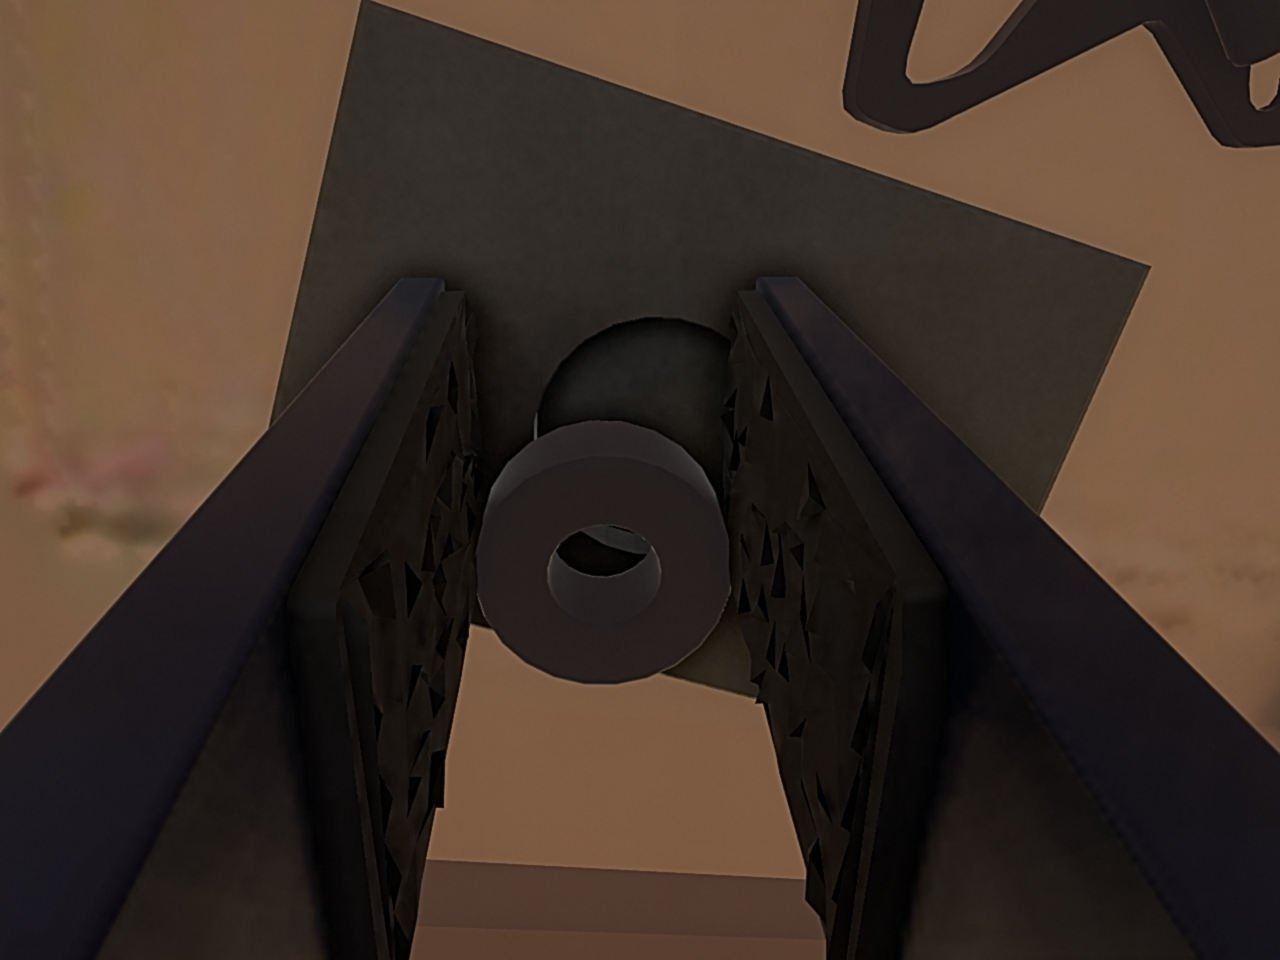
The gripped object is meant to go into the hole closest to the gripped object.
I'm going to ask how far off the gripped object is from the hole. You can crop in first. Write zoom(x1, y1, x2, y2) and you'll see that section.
zoom(360, 250, 1030, 920)
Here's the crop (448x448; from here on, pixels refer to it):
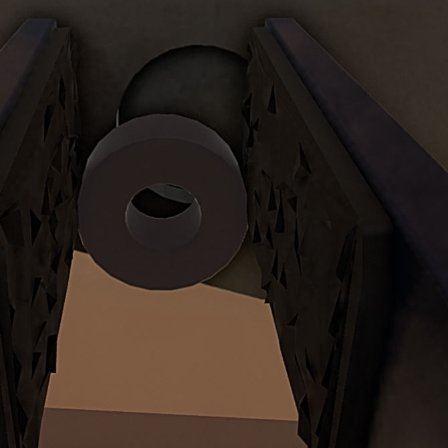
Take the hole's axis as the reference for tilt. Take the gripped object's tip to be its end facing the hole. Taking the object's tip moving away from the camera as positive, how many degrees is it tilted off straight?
-6.1°
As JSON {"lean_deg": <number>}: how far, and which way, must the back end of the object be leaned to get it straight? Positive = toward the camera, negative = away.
{"lean_deg": 6.1}
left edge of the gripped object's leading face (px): (83, 196)
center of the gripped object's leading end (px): (162, 186)
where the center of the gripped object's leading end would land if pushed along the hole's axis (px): (161, 178)
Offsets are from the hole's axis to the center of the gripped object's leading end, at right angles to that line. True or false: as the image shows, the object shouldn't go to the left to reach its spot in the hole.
True
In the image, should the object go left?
No
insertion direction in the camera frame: [-0.05, -0.29, 0.95]
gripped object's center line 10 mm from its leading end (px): (163, 220)
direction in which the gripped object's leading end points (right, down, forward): [-0.05, -0.39, 0.92]
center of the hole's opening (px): (198, 126)
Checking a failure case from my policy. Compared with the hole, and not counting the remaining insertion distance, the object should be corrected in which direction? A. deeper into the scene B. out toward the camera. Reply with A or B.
B
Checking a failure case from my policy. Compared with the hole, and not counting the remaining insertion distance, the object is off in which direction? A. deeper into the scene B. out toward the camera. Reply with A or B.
A
